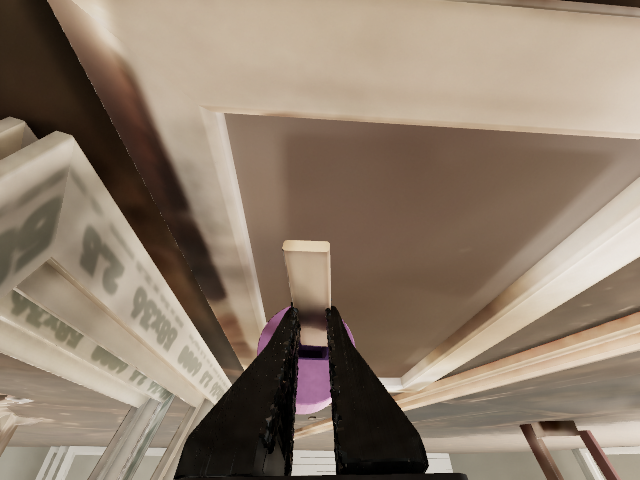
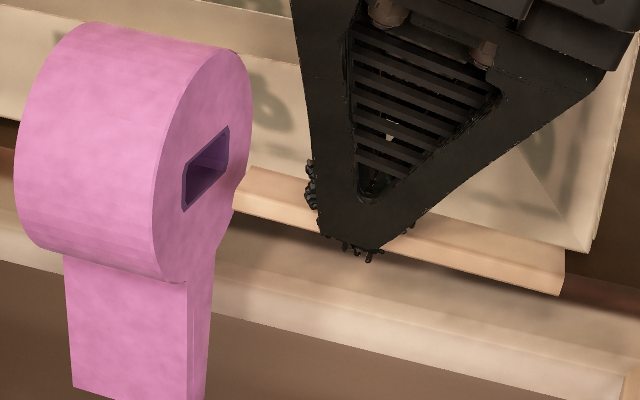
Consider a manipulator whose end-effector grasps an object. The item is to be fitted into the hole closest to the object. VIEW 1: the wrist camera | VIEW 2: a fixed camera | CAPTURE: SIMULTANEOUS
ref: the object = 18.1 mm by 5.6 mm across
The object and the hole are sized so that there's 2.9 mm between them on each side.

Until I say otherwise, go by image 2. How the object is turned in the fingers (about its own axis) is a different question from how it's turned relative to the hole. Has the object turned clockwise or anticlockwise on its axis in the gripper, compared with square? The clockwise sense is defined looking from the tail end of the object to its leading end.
clockwise

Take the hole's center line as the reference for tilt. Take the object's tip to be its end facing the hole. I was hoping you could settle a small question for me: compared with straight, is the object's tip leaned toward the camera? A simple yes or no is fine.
Yes

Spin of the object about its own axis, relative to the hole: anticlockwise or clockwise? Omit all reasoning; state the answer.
clockwise

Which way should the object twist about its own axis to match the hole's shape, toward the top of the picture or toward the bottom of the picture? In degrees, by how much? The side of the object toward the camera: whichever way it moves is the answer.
down, 4.9 deg

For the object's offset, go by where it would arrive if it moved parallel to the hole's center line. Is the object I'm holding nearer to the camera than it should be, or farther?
It's nearer than it should be.

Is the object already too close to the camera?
Yes

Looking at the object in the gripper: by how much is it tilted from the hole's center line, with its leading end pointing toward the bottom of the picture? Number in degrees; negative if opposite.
-1.1
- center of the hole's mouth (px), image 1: (307, 348)
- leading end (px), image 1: (316, 341)
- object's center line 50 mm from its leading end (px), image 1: (311, 291)
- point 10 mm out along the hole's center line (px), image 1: (308, 342)
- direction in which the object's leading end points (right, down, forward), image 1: [0.04, 0.71, 0.70]
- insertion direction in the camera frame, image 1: [-0.11, 0.63, 0.77]
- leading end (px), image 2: (242, 186)
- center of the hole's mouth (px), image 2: (206, 167)
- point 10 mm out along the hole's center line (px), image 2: (242, 176)
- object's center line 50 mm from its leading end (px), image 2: (438, 238)
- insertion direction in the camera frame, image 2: [-0.94, -0.23, 0.27]
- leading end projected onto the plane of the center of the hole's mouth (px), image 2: (199, 176)
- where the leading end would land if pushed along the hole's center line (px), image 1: (314, 347)
